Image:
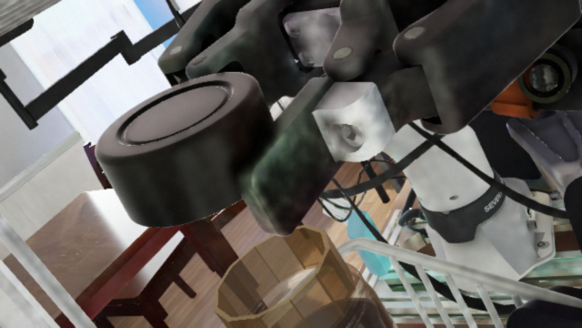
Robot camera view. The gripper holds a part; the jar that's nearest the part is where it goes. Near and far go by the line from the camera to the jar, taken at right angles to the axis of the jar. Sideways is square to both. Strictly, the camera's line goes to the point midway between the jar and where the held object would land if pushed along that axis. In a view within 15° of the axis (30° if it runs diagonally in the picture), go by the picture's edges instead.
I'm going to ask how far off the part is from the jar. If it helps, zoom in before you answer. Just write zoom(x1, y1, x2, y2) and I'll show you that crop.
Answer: zoom(60, 28, 360, 328)
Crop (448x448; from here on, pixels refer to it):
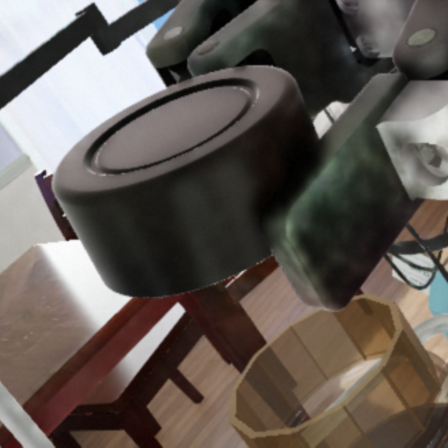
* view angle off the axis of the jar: 61°
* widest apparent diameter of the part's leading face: 255 px
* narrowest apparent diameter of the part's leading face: 105 px
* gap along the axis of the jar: 34.3 mm
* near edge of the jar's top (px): [344, 405]
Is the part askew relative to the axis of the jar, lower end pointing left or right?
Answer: left
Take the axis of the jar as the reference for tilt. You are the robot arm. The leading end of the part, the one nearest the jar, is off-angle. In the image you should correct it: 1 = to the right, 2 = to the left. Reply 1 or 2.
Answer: 1
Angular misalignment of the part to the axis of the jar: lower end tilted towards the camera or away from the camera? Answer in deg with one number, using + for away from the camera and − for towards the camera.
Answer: 7
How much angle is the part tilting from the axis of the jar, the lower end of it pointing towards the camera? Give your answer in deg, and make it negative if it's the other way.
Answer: -7
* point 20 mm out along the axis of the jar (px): [259, 280]
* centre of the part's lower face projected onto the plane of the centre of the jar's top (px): [313, 360]
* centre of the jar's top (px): [313, 360]
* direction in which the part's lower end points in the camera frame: [0.33, 0.83, 0.46]
